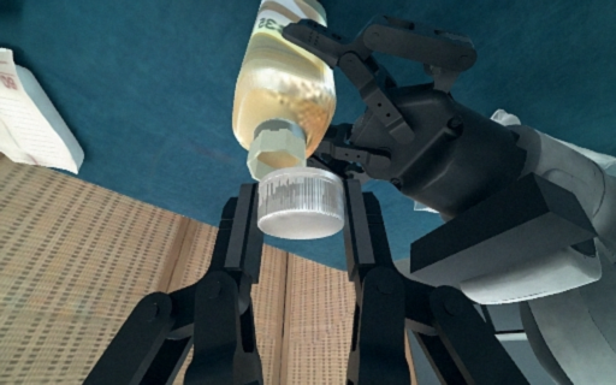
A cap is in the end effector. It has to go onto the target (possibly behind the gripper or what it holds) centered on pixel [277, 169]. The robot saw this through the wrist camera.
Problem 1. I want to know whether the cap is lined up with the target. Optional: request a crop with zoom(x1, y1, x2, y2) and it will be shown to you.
zoom(210, 80, 390, 260)
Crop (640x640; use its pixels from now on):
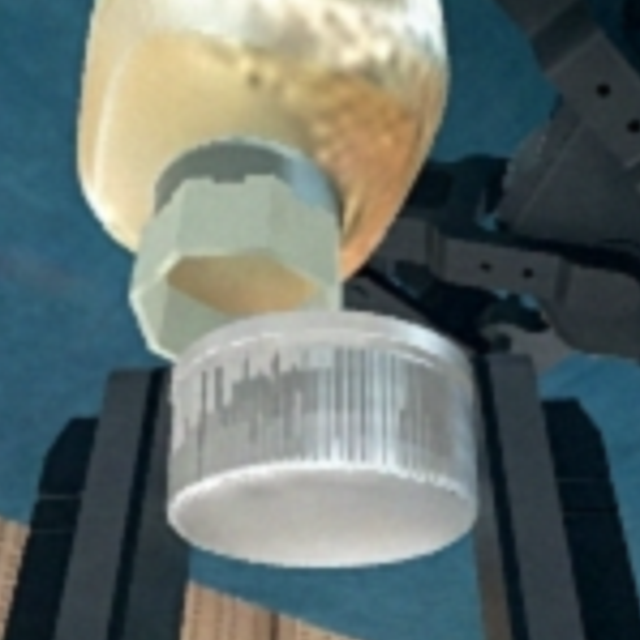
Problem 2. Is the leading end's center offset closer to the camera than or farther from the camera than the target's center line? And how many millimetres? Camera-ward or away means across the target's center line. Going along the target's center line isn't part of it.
Closer, 10.6 mm
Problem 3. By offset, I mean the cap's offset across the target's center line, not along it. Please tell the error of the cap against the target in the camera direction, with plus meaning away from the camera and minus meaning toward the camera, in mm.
-10.6 mm
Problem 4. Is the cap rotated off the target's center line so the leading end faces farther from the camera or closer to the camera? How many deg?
Closer, 9 deg
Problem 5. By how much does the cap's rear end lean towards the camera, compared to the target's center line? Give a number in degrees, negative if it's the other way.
-9
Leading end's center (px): [323, 388]
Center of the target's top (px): [237, 321]
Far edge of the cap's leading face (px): [312, 448]
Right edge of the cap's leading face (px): [470, 394]
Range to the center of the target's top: 12.5 cm
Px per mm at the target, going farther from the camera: 4.5
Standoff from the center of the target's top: 19.0 mm
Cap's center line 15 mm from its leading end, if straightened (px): [321, 495]
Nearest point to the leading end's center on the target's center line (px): [226, 429]
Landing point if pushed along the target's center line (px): [326, 276]
